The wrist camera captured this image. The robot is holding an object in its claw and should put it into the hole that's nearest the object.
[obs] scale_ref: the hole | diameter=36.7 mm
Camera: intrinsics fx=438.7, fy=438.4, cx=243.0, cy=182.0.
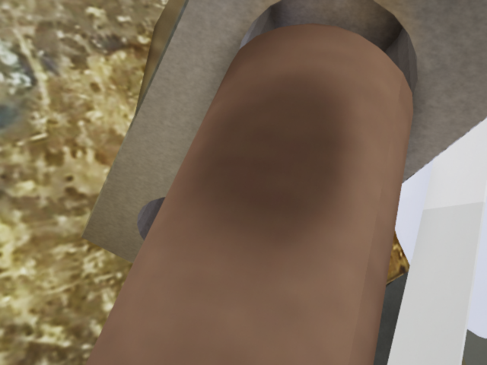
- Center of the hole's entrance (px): [322, 80]
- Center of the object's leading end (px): [319, 89]
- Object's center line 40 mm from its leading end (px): [259, 279]
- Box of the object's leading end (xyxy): [241, 18, 406, 143]
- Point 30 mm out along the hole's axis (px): [302, 175]
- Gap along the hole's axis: 7.1 mm
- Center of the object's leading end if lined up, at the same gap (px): [318, 98]
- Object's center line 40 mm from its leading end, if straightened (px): [284, 251]
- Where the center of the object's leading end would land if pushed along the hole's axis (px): [323, 71]
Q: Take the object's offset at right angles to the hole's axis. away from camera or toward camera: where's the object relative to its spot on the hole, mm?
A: toward camera, 2.0 mm
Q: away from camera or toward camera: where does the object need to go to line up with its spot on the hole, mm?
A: away from camera, 2.0 mm
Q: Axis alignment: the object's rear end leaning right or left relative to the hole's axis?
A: Left
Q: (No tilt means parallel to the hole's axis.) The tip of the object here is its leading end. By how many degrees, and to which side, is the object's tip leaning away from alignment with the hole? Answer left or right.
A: 4 degrees, right
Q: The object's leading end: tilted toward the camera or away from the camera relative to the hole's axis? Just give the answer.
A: Toward
